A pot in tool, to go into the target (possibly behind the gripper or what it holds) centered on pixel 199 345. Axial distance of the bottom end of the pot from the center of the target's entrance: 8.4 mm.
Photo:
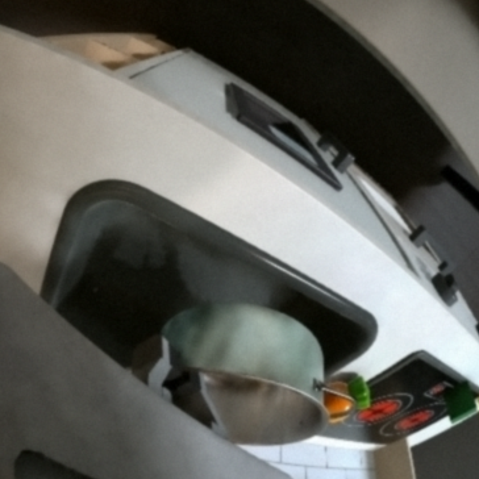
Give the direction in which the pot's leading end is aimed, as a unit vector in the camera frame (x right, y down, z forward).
[0.28, -0.63, 0.73]

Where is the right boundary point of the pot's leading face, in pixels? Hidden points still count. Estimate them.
[310, 356]

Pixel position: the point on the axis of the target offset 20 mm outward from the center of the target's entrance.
[197, 368]

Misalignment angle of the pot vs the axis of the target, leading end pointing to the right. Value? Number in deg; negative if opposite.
8.9

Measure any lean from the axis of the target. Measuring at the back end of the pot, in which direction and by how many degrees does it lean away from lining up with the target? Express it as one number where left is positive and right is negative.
+8.9°

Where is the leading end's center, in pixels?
[241, 347]

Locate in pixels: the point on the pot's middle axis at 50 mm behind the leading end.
[227, 415]

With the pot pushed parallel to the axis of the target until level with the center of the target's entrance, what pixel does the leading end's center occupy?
[241, 337]

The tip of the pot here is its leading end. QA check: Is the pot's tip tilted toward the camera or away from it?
The tip is tilted 2.3° toward the camera.

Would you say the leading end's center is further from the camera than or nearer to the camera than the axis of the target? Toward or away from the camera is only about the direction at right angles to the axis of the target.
nearer

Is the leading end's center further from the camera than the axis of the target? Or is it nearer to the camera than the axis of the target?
nearer

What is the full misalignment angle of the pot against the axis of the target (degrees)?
9.2 deg
